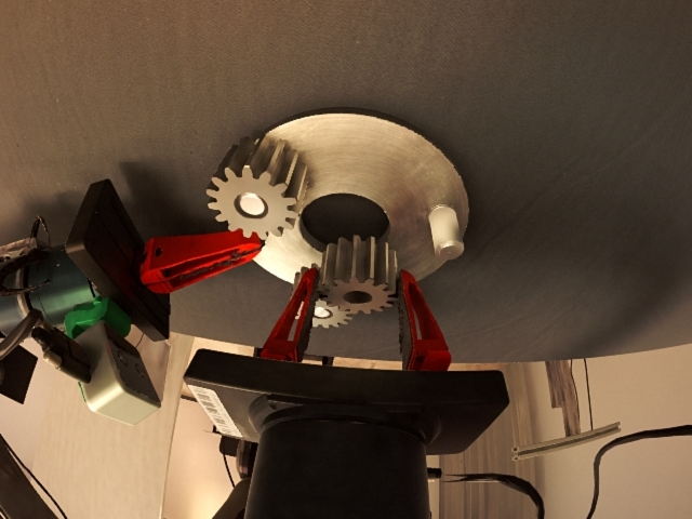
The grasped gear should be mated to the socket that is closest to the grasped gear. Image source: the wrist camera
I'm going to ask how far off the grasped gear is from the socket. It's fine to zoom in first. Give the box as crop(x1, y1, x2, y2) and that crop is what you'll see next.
crop(250, 140, 470, 360)
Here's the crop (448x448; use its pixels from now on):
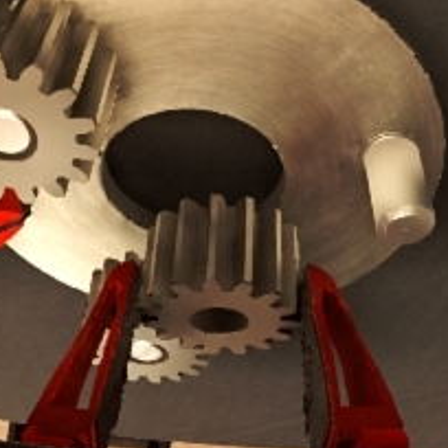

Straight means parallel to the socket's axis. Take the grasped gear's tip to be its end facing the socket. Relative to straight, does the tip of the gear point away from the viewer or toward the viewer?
toward

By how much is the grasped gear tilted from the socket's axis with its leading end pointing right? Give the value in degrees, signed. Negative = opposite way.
0.3

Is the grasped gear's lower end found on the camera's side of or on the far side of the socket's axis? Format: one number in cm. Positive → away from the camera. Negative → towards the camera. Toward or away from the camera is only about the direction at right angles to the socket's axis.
1.41

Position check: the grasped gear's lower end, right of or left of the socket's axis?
right

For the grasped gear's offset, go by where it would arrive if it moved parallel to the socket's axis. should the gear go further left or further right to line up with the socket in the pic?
further left

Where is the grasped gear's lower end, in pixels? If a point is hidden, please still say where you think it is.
(223, 240)

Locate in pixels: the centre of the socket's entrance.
(192, 181)

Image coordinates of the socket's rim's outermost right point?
(285, 187)

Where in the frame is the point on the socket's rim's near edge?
(194, 109)

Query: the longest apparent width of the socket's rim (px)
185

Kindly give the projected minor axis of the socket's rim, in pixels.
129

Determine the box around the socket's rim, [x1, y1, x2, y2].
[100, 110, 285, 239]

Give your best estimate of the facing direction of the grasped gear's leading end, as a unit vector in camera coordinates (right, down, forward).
[0.07, -0.82, 0.56]

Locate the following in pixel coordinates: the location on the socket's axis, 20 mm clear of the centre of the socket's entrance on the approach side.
(187, 238)

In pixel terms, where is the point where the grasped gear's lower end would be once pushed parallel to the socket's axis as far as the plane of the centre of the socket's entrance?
(224, 217)

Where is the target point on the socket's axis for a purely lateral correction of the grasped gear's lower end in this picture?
(190, 205)
